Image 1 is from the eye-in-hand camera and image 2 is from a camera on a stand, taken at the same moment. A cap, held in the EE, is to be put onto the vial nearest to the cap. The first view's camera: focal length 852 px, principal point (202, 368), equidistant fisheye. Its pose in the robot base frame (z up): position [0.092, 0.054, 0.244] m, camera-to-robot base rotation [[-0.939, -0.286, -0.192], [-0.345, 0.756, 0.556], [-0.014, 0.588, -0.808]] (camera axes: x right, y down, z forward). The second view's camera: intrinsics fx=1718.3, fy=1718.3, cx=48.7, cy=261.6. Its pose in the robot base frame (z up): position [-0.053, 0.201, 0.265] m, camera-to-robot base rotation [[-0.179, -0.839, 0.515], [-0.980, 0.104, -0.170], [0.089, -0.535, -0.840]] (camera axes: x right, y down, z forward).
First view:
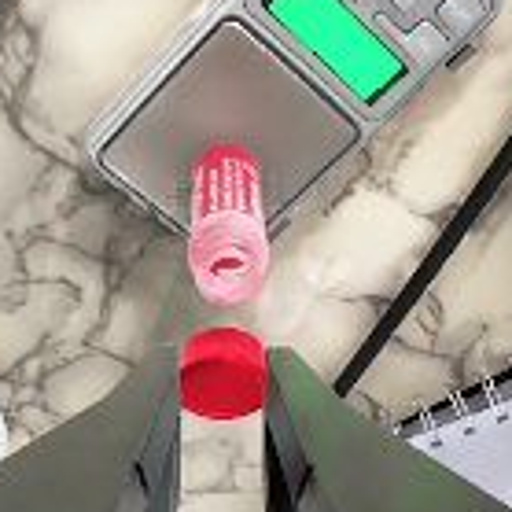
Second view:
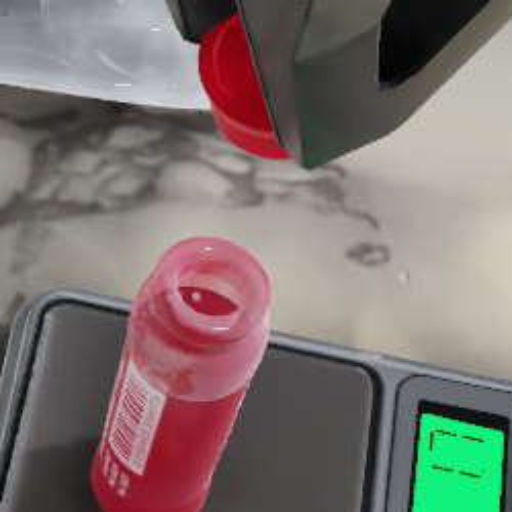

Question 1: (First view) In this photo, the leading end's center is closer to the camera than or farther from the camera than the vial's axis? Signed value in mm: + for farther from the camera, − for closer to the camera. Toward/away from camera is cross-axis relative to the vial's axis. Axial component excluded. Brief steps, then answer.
The first view: leading end at (222, 354), vial at (228, 276)
The second view: leading end at (281, 99), vial at (212, 283)
Let g be the gap along the axis, d the offset away from the first view's camera, and s the offset to the right in the first view
s ≈ -1.6 mm
In the first view it looks 14.6 mm out along the axis: 0.5 g + 0.87 d + 0.01 s = 14.6
In the second view it looks 22.5 mm out along the axis: 0.55 g - 0.64 d - 0.53 s = 22.5
Solving: g = 35.3 mm, d = -3.5 mm
Answer: -3.5

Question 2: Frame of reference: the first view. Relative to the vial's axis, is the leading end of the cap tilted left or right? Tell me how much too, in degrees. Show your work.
Leading end at (222, 354)
10 mm back along its center line: (222, 396)
If it were straight, that would be at (222, 386)
The difference has a component of 0.5 px left
At about 5.56 px/mm, that's 0.5 / 5.56 = 0.1 mm
Its back end leans asin(0.1 / 10) = 1° that way, so its leading end points right
Answer: right, 1°

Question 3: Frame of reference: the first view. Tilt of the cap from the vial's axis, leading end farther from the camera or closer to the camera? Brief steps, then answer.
Leading end at (222, 354)
10 mm back along its center line: (222, 396)
If it were straight, that would be at (222, 386)
The difference has a component of 10.4 px farther from the camera
At about 4.41 px/mm, that's 10.4 / 4.41 = 2.4 mm
Its back end leans asin(2.4 / 10) = 14° that way, so its leading end points closer to the camera
Answer: closer
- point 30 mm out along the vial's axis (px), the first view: (230, 353)
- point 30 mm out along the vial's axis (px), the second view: (256, 147)
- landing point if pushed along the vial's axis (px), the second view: (226, 263)
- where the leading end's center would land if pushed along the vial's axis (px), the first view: (221, 263)

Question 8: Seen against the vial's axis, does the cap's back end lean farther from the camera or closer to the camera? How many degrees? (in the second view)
closer, 10°
